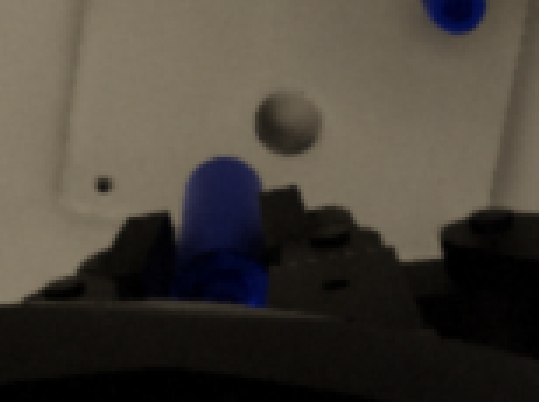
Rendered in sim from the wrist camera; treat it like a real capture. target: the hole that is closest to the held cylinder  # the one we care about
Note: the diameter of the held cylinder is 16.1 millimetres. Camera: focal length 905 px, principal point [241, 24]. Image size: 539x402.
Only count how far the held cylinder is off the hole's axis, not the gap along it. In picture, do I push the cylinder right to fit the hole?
Yes
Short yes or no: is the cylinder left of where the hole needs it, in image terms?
Yes
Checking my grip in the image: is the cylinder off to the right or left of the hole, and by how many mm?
Left, 16.5 mm
